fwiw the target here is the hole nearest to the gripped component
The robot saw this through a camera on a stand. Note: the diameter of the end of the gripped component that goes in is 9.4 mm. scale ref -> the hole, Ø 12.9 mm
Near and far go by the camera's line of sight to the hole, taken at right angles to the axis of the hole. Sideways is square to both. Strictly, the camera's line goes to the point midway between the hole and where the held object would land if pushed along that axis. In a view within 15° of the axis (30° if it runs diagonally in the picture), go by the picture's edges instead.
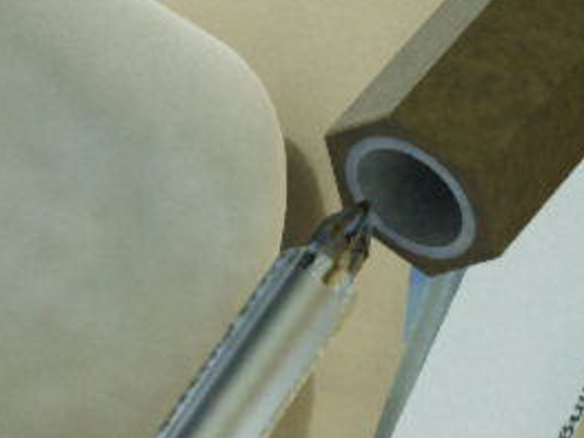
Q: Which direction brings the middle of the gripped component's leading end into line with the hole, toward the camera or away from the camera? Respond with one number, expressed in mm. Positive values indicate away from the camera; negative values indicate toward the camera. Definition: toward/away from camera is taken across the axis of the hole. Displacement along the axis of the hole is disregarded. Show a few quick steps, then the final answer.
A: Leading end at (369, 203), hole at (409, 198)
Gap along the axis ≈ 5.6 mm
Pushed straight in, it lands at (399, 169)
Its miss has a component of 14.3 px toward the camera
Scale that way ≈ 5.69 px/mm
Offset = 14.3 / 5.69 = 2.5 mm
Final answer: 2.5
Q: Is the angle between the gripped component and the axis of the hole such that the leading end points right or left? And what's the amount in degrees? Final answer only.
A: Left, 6°
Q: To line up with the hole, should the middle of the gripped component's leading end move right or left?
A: Right
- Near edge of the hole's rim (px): (434, 170)
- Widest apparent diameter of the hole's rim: 125 px
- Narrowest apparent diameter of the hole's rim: 73 px
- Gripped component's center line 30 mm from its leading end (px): (228, 409)
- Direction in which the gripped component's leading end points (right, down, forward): [0.47, -0.69, 0.55]
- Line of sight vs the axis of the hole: 54°
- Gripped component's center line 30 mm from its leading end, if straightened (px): (205, 389)
